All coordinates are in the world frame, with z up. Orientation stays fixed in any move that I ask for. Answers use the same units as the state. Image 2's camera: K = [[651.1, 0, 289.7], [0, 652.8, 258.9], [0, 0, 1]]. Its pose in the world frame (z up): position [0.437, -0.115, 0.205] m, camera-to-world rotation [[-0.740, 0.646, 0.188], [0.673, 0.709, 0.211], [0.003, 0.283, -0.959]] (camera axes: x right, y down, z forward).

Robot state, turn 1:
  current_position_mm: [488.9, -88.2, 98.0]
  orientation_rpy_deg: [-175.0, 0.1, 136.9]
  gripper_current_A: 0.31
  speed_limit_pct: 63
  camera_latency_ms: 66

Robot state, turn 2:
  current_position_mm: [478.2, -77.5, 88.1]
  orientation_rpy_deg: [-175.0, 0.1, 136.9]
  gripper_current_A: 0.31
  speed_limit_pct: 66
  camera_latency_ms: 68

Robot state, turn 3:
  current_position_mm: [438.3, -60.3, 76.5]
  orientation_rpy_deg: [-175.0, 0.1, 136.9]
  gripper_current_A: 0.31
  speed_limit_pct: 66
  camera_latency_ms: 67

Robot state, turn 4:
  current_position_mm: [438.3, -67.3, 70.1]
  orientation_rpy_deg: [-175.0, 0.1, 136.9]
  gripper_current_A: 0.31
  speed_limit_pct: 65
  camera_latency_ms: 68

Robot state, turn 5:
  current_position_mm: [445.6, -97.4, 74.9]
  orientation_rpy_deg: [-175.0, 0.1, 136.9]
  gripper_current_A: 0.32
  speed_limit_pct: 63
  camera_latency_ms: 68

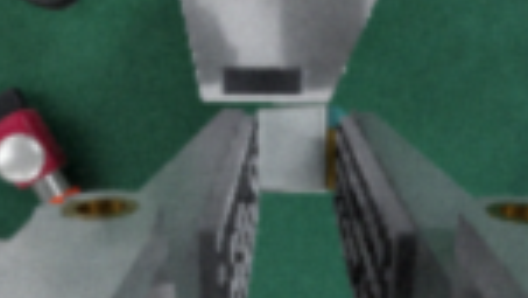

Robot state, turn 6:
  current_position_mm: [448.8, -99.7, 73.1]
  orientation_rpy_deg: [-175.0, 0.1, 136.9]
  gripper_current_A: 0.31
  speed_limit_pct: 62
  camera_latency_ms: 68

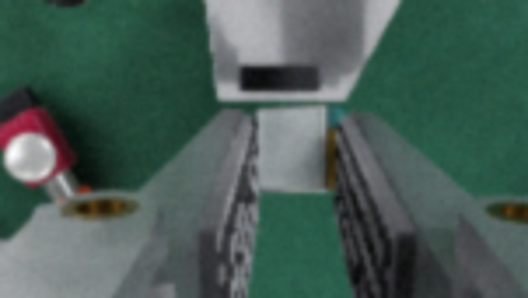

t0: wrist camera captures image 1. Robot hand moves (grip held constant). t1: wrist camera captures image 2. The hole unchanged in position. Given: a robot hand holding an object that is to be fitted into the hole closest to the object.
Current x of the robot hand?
448.8
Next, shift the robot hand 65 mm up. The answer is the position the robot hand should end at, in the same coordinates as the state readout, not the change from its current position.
[448.8, -99.7, 138.1]
